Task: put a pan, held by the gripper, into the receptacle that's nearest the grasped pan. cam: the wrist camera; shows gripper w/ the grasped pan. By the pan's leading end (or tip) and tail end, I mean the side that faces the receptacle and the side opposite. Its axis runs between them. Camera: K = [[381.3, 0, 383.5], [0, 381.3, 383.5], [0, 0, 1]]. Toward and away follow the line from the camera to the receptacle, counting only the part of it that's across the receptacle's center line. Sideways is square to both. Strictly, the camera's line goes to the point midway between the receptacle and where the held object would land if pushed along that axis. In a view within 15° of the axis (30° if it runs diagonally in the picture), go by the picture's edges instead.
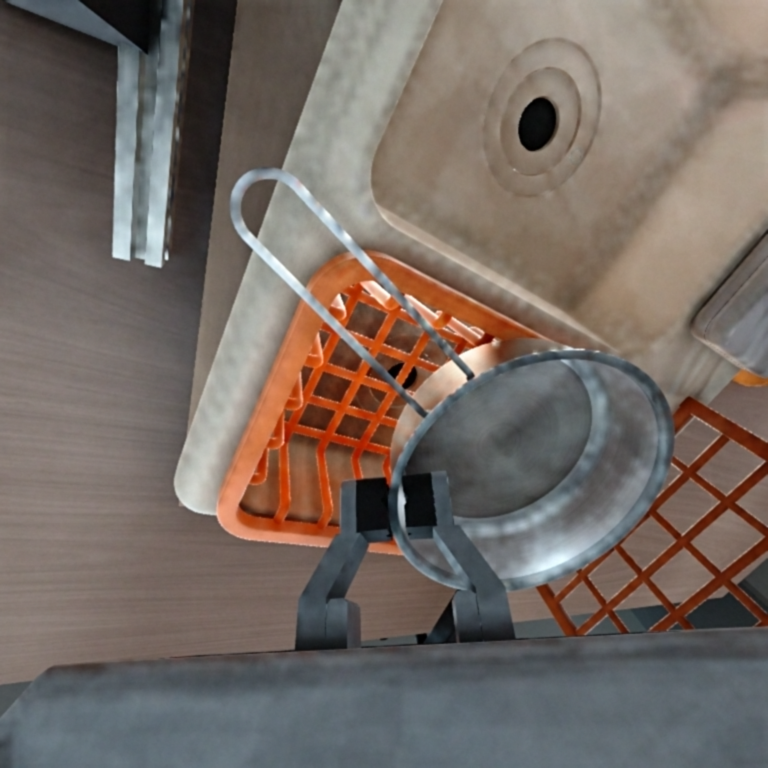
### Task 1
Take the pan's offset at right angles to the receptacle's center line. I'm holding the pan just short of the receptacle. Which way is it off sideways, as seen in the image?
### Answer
Right.
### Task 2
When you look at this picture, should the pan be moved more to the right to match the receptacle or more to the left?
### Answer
left
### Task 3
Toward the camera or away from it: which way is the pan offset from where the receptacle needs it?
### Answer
Toward
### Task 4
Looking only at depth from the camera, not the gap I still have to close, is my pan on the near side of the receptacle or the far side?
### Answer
It's on the near side.
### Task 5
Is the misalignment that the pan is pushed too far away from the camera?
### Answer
No
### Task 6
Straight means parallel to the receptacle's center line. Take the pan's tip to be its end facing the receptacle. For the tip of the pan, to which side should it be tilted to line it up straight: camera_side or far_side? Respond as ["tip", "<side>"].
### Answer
["tip", "camera_side"]
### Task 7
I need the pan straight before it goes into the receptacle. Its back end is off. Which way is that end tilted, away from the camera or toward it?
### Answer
Toward the camera.
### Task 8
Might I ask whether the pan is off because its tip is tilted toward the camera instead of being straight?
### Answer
No
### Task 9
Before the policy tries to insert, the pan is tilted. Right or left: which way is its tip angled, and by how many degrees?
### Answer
Right, 2 degrees
